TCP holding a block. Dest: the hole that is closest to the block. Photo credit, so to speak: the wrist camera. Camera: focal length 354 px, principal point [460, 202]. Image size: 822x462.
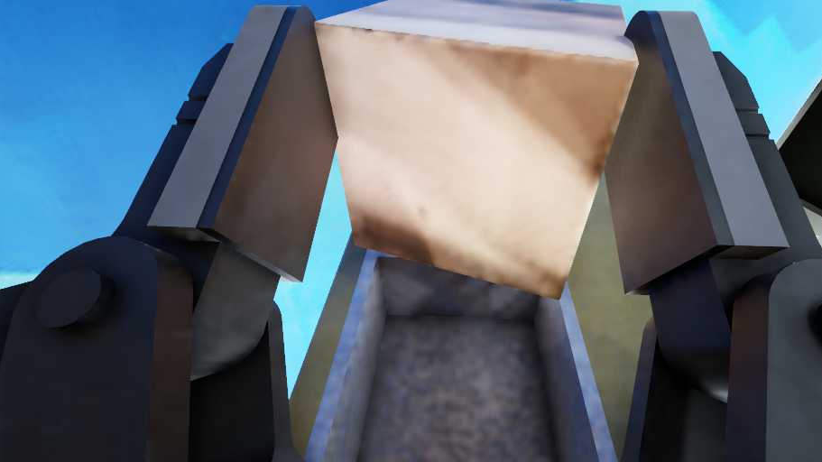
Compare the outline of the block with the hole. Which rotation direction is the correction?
Counterclockwise
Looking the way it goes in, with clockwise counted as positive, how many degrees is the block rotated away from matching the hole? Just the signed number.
+17
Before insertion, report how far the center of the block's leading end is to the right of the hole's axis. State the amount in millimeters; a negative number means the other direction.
1
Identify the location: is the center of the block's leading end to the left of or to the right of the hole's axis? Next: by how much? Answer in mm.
right, 1 mm
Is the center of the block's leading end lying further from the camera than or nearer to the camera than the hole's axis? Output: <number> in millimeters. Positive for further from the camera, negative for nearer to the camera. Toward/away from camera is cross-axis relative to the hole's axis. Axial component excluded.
30
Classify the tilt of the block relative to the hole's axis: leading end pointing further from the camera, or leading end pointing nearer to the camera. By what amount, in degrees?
nearer, 1 degree
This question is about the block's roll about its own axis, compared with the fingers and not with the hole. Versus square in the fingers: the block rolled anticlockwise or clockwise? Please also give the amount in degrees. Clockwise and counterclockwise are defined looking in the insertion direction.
clockwise, 15 degrees
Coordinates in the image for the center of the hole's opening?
[463, 339]
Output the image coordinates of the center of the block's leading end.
[478, 208]
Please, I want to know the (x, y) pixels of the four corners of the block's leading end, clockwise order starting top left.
[429, 152], [573, 180], [559, 301], [353, 246]
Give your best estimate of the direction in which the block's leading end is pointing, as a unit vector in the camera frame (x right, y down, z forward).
[-0.04, 0.79, 0.61]
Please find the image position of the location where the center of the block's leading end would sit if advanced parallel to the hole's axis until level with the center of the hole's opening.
[475, 249]
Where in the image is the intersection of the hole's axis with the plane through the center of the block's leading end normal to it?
[466, 297]
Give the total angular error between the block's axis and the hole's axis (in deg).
1 degree
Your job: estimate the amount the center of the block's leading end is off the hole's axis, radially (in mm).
30 mm
